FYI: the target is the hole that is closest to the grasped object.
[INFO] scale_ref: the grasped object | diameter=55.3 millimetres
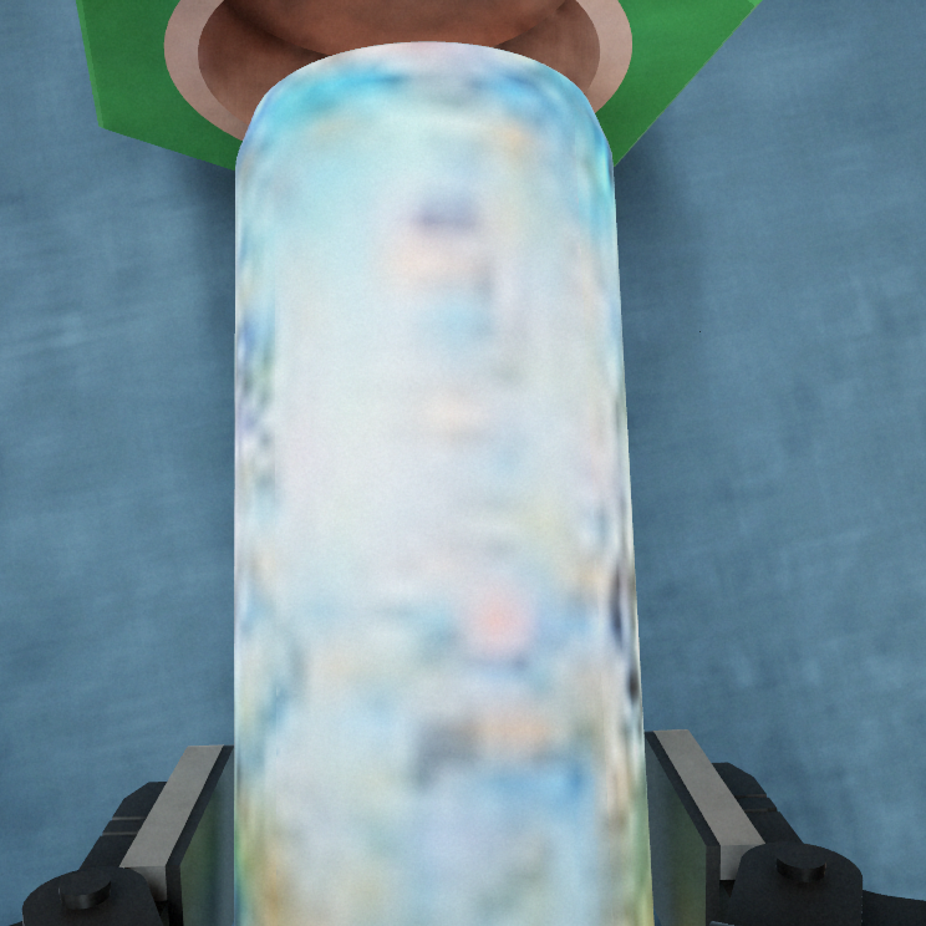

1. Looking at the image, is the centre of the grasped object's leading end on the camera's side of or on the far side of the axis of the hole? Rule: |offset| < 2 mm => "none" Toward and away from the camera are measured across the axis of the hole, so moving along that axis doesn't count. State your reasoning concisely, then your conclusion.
Leading end at [424, 133], hole at [401, 72]
Gap along the axis ≈ 4.6 mm
Pushed straight in, it lands at [423, 104]
Its miss has a component of 32.3 px away from the camera
Scale that way ≈ 3.51 px/mm
Offset = 32.3 / 3.51 = 9.2 mm
So: Far side

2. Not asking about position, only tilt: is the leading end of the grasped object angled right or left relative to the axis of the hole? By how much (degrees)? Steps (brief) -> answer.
Leading end at [424, 133]
50 mm back along its center line: [432, 462]
If it were straight, that would be at [435, 462]
The difference has a component of 2.7 px left
At about 7.0 px/mm, that's 2.7 / 7.0 = 0.4 mm
Its tail end leans asin(0.4 / 50) = 0° that way
So: 0 deg

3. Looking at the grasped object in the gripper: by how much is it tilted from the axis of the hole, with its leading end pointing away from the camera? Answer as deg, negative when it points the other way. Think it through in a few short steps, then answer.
Leading end at [424, 133]
50 mm back along its center line: [432, 462]
If it were straight, that would be at [435, 462]
The difference has a component of 0.1 px towards the camera
At about 1.13 px/mm, that's 0.1 / 1.13 = 0.1 mm
Its tail end leans asin(0.1 / 50) = 0° that way
So: 0

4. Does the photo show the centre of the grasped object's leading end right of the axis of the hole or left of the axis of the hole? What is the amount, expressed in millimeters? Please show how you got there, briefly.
Leading end at [424, 133], hole at [401, 72]
Gap along the axis ≈ 4.6 mm
Pushed straight in, it lands at [423, 104]
Its miss has a component of 21.1 px right
Scale that way ≈ 6.85 px/mm
Offset = 21.1 / 6.85 = 3.1 mm
So: Right, 3.1 mm
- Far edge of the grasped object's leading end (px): [424, 203]
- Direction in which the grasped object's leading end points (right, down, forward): [-0.03, -0.99, 0.15]
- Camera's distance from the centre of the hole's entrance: 16.0 cm
